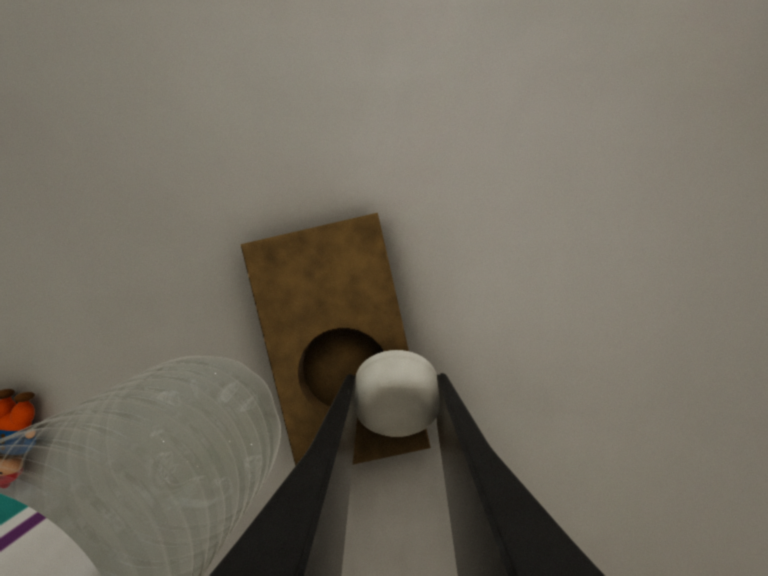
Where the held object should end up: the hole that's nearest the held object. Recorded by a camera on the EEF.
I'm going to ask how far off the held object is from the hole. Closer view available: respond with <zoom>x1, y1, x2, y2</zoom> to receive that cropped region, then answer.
<zoom>220, 190, 590, 560</zoom>
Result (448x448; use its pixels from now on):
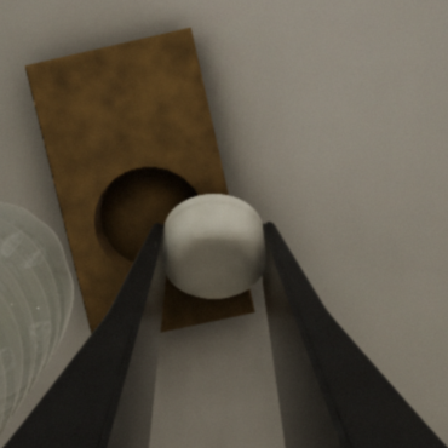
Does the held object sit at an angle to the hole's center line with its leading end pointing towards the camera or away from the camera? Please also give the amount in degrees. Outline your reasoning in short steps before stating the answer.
If it were straight, the held object would be seen about 18° from end-on
It's seen about 44° from end-on
Its rear end leans 44 - 18 = 26° away from the camera, so its leading end points towards the camera
Answer: 26° towards
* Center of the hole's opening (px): (149, 222)
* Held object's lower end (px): (213, 232)
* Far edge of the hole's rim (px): (140, 275)
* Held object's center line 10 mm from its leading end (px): (214, 260)
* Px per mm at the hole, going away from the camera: 3.2
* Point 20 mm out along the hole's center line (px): (140, 245)
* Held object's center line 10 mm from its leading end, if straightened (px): (214, 245)
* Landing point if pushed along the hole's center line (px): (212, 223)
